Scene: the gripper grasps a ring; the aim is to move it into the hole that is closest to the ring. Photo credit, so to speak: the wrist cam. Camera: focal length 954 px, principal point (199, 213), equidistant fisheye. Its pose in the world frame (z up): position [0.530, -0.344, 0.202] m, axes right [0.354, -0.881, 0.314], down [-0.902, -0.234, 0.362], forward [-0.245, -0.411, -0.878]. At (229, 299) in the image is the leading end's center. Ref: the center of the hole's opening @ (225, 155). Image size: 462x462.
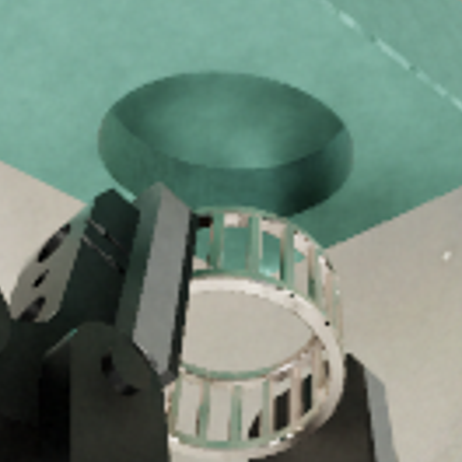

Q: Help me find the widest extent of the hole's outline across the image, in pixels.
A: 258 px

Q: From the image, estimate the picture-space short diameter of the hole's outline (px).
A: 149 px

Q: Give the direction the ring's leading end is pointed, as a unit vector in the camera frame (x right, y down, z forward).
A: [0.07, -0.51, 0.85]

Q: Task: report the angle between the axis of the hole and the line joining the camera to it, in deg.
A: 54.8 degrees

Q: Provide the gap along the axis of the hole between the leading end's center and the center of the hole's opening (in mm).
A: 16.9 mm

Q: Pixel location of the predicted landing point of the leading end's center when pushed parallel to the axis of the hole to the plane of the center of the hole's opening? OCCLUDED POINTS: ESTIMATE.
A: (236, 204)

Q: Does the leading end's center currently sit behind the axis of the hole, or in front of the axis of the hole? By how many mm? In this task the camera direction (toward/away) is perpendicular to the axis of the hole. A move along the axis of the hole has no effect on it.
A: Behind, 13.4 mm

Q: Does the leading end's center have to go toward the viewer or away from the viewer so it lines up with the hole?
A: Toward

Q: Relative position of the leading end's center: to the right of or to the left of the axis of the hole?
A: Right

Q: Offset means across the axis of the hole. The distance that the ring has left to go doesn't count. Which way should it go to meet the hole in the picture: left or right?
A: Left

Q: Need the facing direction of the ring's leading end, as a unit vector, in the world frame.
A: [0.28, -0.29, -0.91]

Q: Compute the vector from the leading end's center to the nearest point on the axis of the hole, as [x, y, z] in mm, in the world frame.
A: [8.5, 8.2, 6.7]

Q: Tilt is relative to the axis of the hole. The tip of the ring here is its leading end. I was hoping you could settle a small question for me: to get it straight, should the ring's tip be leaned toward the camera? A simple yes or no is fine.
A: Yes

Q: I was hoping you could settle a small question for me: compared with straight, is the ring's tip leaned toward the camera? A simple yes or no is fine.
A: No

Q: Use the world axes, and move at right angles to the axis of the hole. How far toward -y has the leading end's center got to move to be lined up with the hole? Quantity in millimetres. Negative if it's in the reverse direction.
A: -8.2
